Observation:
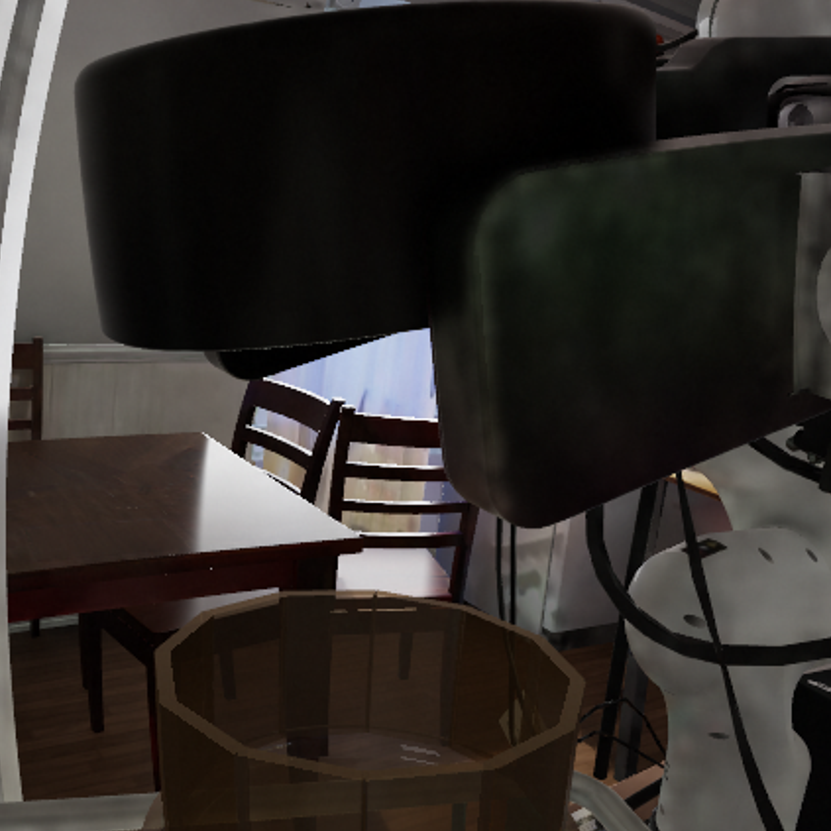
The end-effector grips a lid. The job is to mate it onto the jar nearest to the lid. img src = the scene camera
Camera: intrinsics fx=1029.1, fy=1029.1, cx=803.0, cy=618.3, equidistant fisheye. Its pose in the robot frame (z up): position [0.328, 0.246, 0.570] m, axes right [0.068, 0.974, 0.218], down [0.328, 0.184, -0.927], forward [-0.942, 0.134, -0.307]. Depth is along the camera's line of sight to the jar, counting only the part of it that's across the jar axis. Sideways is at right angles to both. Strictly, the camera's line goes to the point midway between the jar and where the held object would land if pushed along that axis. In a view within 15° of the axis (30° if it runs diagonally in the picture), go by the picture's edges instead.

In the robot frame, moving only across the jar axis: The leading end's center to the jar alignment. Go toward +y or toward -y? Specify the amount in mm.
+y, 3.5 mm
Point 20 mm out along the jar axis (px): [393, 438]
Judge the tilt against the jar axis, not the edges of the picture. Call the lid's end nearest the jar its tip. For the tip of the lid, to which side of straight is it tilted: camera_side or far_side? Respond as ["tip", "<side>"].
["tip", "far_side"]
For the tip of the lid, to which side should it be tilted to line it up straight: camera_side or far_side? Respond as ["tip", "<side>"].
["tip", "camera_side"]
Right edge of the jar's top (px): [584, 679]
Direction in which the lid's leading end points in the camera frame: [-0.04, 0.86, 0.51]
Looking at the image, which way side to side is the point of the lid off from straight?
Right
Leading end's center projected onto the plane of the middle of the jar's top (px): [335, 656]
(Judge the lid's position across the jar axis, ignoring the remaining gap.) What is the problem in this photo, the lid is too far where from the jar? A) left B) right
A
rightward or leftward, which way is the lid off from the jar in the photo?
leftward
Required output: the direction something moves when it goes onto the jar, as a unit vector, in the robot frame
[0.00, 0.00, -1.00]
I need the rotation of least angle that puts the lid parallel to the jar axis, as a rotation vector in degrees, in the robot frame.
[-11, -12, 0]
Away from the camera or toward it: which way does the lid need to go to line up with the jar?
toward
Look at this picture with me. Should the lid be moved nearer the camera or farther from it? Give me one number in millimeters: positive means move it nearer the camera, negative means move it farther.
+1.4 mm
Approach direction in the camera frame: [-0.22, 0.93, 0.31]
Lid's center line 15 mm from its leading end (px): [365, 84]
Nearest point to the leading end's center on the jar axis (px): [416, 277]
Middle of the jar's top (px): [371, 665]
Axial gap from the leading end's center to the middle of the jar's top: 33.0 mm
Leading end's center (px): [376, 271]
